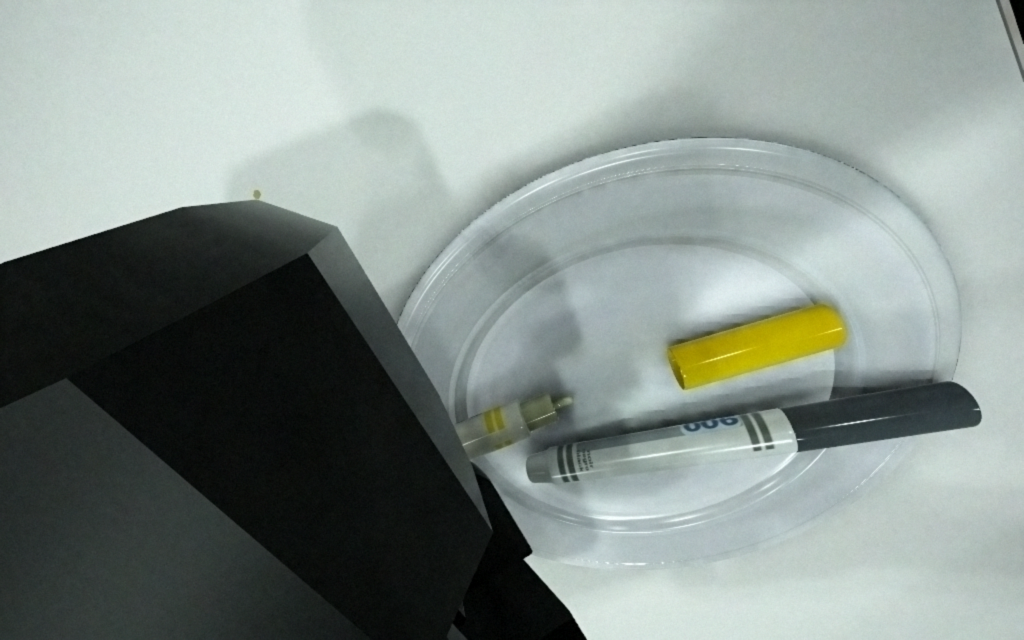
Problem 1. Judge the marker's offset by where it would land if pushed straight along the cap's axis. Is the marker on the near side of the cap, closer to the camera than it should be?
No

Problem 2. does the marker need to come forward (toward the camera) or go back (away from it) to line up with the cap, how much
forward, 7.9 mm

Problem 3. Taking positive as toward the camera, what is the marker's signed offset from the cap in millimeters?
-7.9 mm

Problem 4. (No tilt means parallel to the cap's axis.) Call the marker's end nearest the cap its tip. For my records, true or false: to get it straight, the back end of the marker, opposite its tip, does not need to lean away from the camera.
False

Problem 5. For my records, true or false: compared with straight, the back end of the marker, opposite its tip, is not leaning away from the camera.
True

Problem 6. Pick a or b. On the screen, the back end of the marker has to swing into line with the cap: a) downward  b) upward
b

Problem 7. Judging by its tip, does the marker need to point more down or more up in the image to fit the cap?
down
